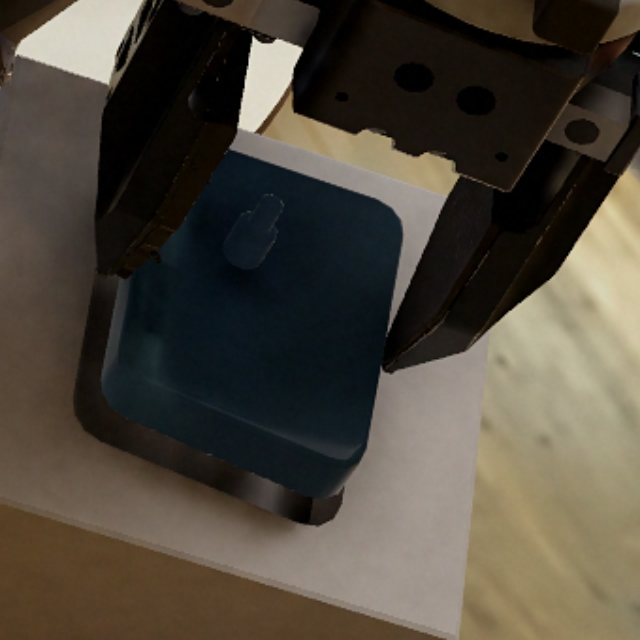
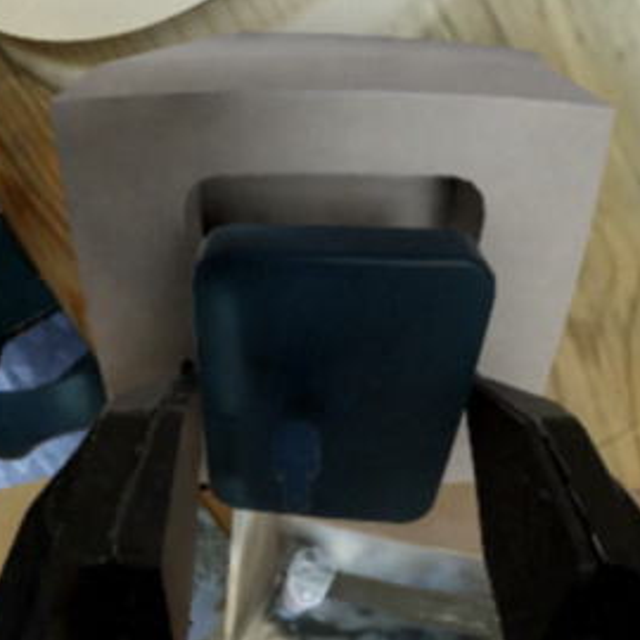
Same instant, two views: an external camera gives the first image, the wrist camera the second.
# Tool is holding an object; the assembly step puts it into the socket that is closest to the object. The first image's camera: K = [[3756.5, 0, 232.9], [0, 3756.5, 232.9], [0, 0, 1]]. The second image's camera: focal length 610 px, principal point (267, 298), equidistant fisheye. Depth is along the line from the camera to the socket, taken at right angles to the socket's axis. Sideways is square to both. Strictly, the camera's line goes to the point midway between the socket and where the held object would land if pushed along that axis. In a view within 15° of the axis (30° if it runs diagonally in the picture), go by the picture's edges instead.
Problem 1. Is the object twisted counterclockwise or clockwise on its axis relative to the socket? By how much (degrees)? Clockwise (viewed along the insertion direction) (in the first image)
clockwise, 1°
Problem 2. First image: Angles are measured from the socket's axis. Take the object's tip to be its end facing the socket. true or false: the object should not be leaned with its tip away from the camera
false
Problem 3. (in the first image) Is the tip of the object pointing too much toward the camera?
Yes
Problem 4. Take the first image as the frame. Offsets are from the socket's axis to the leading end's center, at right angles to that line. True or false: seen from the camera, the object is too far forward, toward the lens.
True
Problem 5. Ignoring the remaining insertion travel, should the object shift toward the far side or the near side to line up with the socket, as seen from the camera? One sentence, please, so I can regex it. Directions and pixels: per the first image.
It should shift toward the far side.
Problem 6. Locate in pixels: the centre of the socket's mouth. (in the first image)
(230, 339)
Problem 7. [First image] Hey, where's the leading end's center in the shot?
(243, 331)
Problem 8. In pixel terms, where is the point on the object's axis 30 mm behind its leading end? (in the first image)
(307, 229)
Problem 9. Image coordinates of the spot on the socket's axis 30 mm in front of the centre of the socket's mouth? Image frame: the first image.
(292, 246)
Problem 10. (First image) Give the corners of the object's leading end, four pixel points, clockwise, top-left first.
(142, 157), (386, 241), (349, 510), (90, 424)
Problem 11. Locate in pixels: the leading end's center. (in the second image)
(333, 376)
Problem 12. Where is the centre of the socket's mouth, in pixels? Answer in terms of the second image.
(332, 335)
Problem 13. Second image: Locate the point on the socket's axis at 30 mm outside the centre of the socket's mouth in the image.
(342, 454)
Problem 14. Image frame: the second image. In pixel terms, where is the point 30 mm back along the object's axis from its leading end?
(344, 503)
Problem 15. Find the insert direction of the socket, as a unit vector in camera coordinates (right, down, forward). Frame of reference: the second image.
[0.03, -0.55, 0.83]
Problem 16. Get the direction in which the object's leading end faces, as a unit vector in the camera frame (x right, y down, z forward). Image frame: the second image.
[0.03, -0.51, 0.86]
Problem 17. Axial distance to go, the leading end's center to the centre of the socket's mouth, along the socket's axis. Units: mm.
7.9 mm
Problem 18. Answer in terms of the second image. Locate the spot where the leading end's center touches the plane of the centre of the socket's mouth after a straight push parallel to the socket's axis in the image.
(331, 349)
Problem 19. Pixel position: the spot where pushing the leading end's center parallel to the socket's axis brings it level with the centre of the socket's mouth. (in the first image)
(228, 355)
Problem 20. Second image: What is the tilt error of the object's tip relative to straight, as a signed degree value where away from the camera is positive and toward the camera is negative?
+3°
